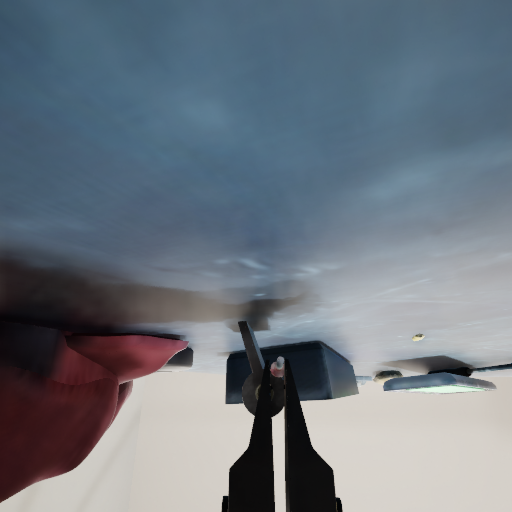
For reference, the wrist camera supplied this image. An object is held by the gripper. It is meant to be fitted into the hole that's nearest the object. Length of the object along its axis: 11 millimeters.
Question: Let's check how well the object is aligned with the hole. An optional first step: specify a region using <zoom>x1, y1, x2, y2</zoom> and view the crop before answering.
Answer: <zoom>220, 330, 320, 430</zoom>
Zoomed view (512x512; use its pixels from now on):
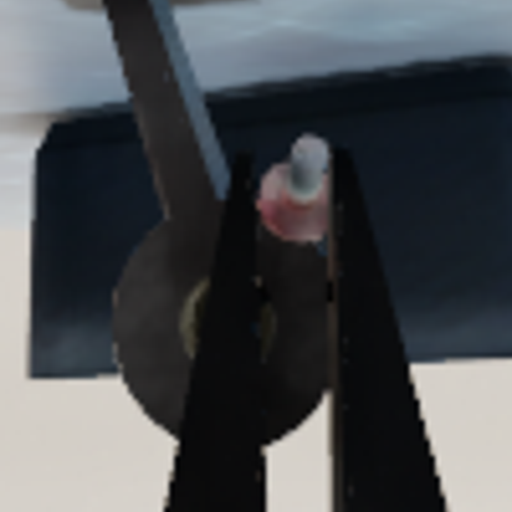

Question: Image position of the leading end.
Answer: (296, 209)

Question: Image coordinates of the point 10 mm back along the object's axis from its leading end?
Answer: (309, 156)

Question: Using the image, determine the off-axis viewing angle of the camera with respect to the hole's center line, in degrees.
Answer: 4

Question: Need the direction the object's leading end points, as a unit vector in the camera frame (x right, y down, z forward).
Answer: [-0.04, 0.64, 0.77]

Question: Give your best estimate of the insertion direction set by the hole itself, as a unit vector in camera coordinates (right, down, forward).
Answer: [0.10, 0.38, 0.92]

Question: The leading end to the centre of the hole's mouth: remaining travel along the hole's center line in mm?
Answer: Hard to tell when looking along the axis: probably 0 to 12 mm. A side view would help.

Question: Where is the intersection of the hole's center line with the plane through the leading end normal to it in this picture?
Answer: (224, 323)

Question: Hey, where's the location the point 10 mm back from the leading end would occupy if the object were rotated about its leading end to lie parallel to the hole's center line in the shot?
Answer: (290, 201)

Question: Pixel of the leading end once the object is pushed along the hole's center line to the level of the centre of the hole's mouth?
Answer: (297, 211)

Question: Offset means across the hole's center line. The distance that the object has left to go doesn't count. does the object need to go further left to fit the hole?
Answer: yes

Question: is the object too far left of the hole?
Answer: no

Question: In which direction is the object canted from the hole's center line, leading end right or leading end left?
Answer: left

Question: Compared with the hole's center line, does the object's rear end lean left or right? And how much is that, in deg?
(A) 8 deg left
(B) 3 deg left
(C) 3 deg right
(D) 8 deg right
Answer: D

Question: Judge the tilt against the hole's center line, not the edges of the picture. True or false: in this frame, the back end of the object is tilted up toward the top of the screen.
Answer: True

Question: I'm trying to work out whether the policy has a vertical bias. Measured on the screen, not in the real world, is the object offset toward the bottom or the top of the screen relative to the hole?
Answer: Top

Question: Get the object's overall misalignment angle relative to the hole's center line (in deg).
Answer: 19
